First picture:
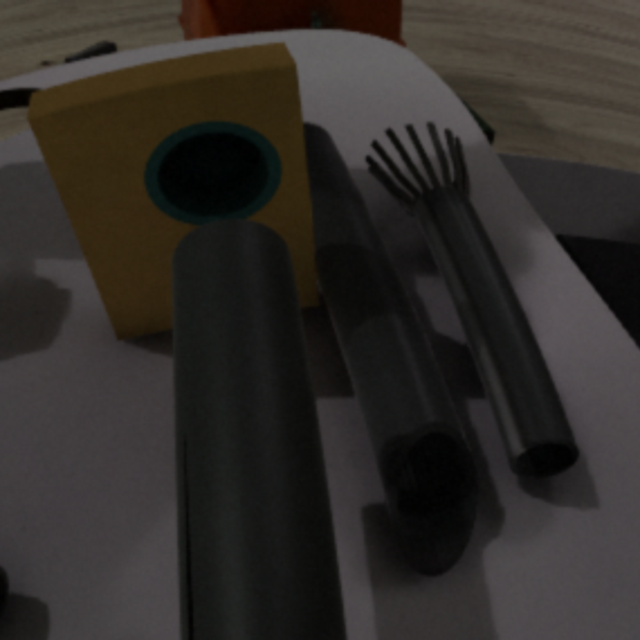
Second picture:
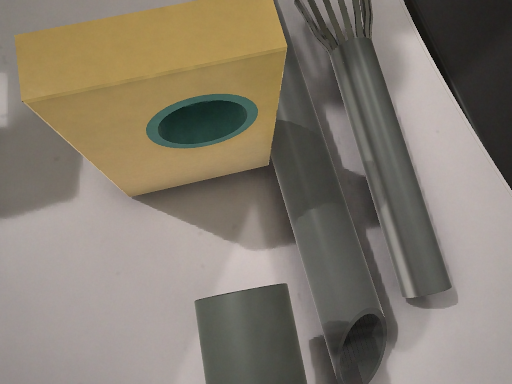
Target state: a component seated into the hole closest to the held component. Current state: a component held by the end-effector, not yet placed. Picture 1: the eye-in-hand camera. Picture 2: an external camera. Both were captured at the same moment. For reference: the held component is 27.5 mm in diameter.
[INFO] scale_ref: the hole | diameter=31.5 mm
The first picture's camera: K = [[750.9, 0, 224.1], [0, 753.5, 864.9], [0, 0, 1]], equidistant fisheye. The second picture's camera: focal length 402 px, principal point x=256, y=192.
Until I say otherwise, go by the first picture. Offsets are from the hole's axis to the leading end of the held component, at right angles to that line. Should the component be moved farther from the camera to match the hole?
Yes

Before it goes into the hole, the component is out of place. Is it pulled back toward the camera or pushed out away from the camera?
Pulled back

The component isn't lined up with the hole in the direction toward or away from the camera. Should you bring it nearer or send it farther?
Farther

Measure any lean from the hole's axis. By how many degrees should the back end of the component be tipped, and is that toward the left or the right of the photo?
3°, toward the right.

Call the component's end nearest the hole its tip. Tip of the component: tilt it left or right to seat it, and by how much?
Left by 3°

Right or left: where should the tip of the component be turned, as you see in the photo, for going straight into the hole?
left
